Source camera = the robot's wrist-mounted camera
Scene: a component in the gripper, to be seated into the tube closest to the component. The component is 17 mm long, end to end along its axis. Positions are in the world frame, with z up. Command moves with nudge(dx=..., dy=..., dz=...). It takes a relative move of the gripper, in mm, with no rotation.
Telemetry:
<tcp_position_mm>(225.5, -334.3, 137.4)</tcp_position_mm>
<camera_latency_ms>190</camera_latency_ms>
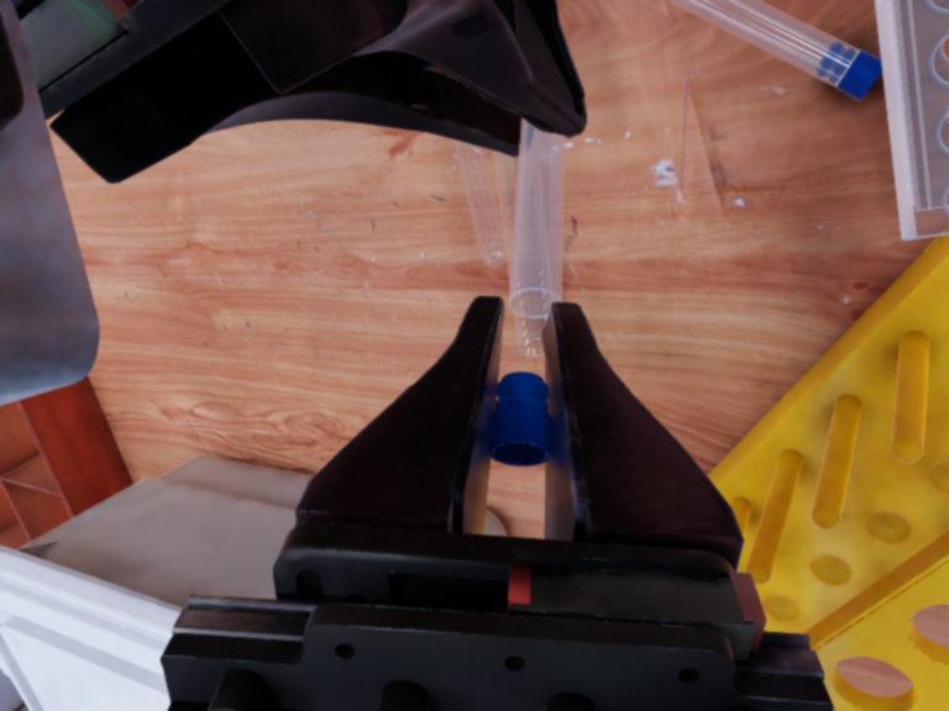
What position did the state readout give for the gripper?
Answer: (225.5, -334.3, 137.4)
